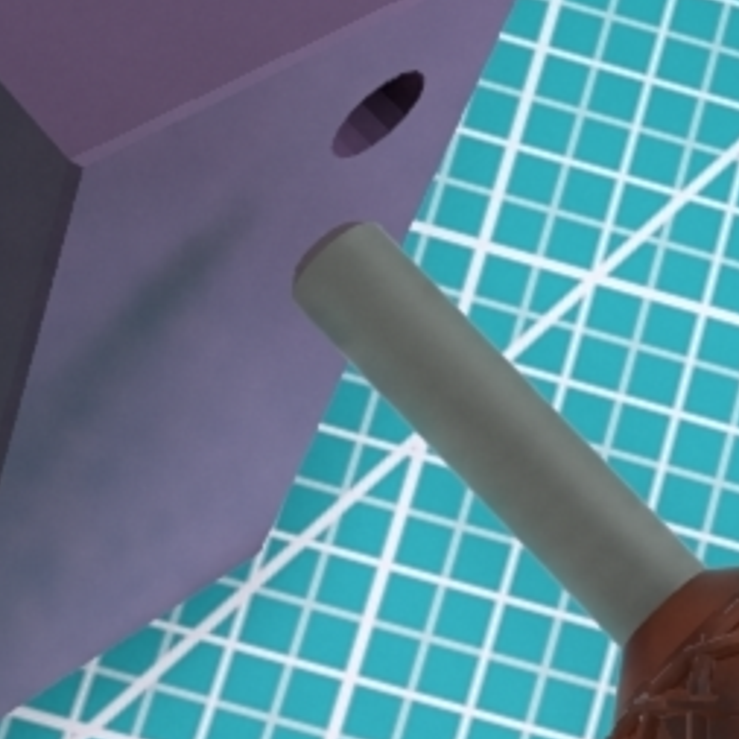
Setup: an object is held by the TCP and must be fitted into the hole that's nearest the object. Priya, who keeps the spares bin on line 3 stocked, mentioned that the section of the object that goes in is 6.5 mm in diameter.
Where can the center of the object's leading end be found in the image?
(325, 252)
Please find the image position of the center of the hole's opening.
(378, 115)
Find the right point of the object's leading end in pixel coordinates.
(367, 212)
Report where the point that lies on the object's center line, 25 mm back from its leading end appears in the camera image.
(623, 565)
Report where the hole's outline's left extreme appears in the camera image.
(333, 156)
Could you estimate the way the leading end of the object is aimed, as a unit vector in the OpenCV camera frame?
[-0.68, -0.71, 0.15]
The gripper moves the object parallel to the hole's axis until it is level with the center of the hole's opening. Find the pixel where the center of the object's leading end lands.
(261, 181)
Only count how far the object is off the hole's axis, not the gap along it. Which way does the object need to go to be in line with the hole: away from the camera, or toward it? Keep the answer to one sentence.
It needs to go away from the camera.
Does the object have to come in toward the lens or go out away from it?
out
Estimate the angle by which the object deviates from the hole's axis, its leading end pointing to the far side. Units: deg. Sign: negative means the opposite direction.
0
